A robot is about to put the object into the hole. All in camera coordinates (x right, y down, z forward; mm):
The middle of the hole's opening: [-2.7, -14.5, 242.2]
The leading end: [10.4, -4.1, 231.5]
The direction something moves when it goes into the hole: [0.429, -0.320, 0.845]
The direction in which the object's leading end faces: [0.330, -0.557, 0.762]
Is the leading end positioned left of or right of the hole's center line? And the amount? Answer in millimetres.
right, 17.7 mm
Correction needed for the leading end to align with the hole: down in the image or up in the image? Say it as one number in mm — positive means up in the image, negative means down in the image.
5.9
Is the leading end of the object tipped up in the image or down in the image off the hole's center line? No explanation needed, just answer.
up
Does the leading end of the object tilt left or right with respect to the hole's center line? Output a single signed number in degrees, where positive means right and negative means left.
-5
